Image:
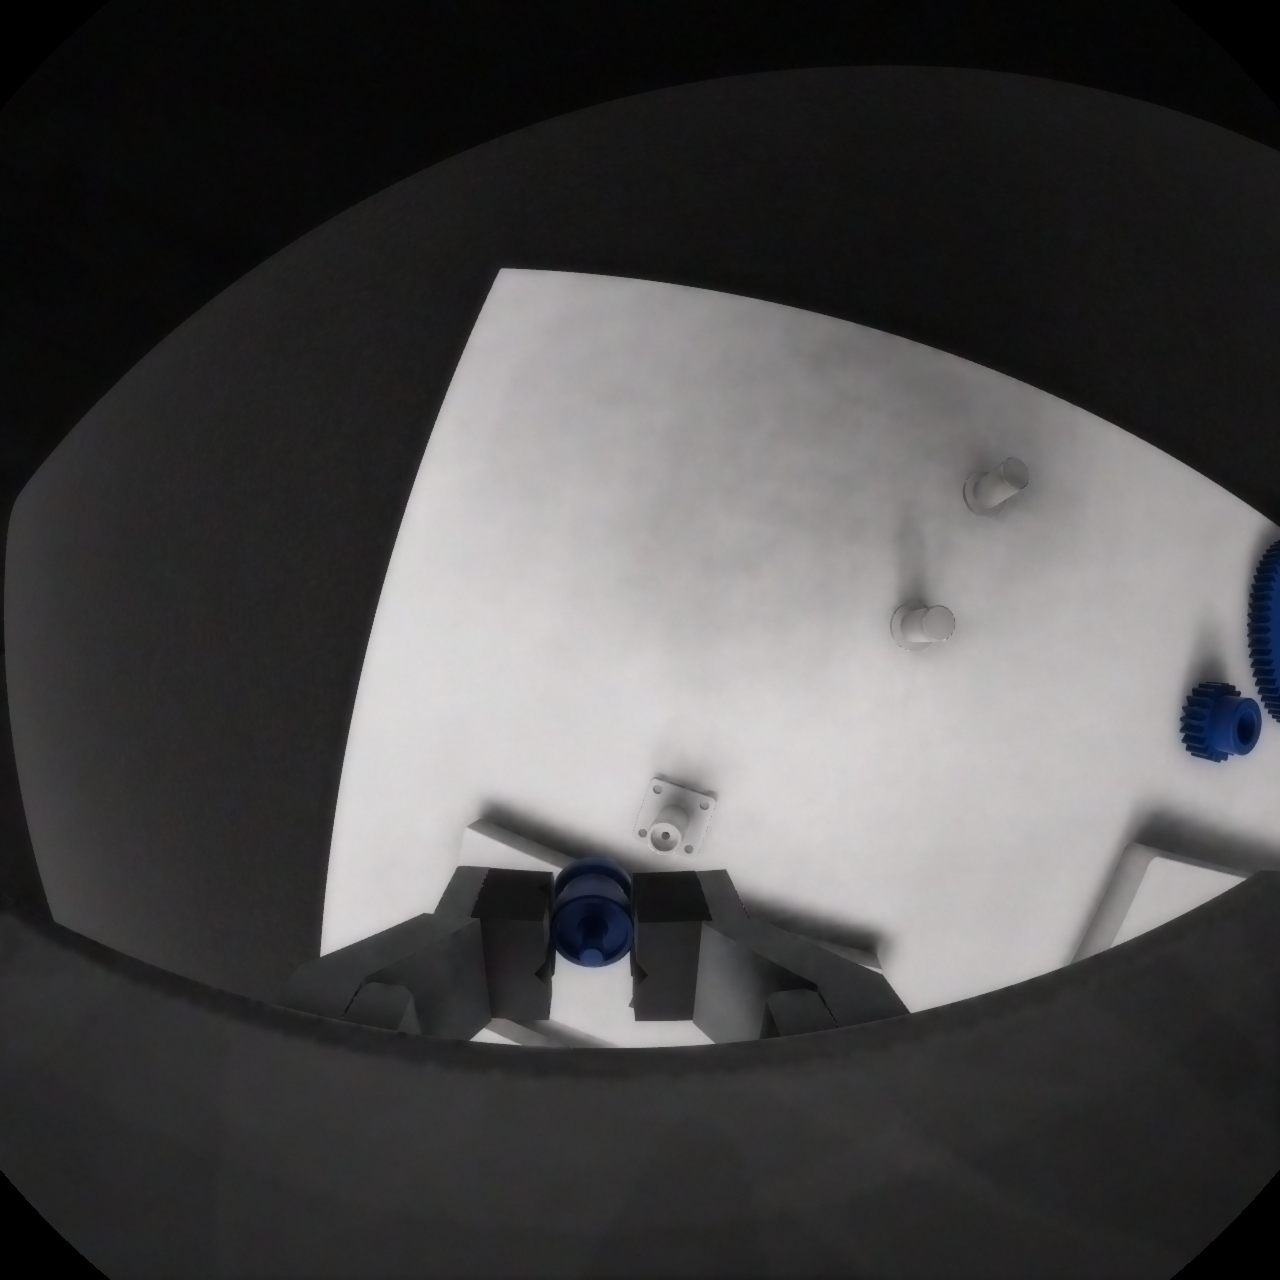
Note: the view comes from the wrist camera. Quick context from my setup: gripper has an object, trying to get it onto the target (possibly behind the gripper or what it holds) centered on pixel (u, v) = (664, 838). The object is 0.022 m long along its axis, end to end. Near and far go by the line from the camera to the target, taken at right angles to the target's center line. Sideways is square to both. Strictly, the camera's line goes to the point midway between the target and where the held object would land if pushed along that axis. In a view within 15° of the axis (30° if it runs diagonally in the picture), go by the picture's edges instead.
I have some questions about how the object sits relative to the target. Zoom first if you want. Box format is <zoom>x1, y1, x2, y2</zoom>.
<zoom>450, 750, 690, 990</zoom>
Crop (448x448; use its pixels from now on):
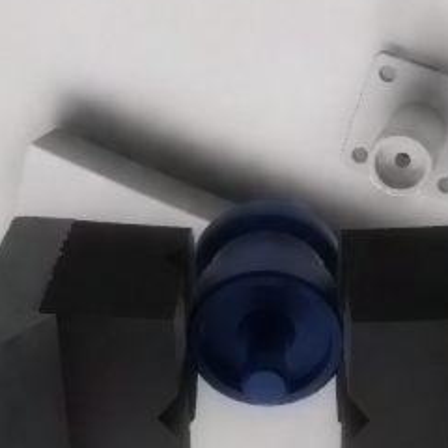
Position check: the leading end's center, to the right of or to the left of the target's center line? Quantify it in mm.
6.5 mm left
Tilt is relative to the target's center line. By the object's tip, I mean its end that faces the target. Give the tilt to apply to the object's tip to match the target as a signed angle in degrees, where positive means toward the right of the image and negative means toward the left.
+13°
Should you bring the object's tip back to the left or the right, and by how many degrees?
The right, 13°
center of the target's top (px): [399, 165]
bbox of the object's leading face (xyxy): [192, 198, 343, 331]
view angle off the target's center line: 21°
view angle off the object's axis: 25°
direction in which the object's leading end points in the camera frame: [-0.07, 0.01, 1.00]
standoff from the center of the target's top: 32.9 mm
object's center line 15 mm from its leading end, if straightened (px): [218, 338]
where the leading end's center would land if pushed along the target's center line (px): [341, 160]
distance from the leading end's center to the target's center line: 7.2 mm
